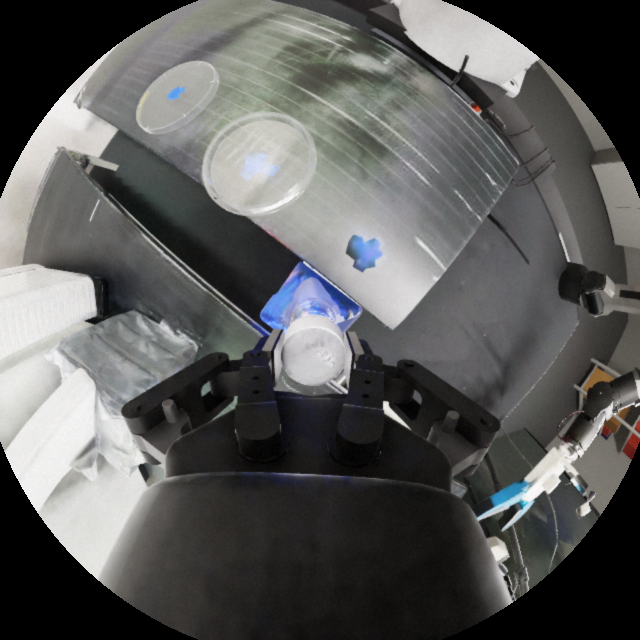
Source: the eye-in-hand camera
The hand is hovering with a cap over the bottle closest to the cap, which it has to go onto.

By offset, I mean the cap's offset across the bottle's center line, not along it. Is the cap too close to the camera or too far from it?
Too far
